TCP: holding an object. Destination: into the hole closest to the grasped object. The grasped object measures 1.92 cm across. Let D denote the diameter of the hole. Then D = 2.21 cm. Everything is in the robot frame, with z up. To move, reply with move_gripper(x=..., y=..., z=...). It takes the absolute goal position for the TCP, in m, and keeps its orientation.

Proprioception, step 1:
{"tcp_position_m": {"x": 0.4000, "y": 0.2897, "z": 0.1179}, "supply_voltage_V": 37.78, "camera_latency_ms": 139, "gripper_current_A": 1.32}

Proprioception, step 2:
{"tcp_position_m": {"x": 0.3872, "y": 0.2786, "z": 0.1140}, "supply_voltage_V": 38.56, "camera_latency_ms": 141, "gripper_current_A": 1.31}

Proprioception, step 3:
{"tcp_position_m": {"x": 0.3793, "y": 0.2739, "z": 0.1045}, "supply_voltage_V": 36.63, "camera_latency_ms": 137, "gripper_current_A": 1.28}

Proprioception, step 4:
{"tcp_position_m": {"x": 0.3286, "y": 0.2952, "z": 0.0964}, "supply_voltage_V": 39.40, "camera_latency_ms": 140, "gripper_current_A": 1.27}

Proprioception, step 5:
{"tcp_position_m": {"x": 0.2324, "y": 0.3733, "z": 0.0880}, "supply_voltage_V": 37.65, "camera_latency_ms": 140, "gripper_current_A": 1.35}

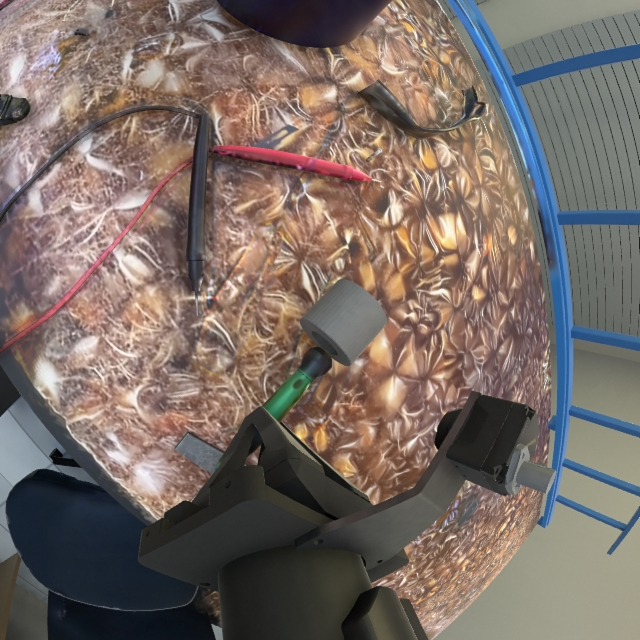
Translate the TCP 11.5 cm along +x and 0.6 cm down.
move_gripper(x=0.3474, y=0.3733, z=0.0820)
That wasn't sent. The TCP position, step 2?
{"x": 0.3872, "y": 0.2786, "z": 0.1140}
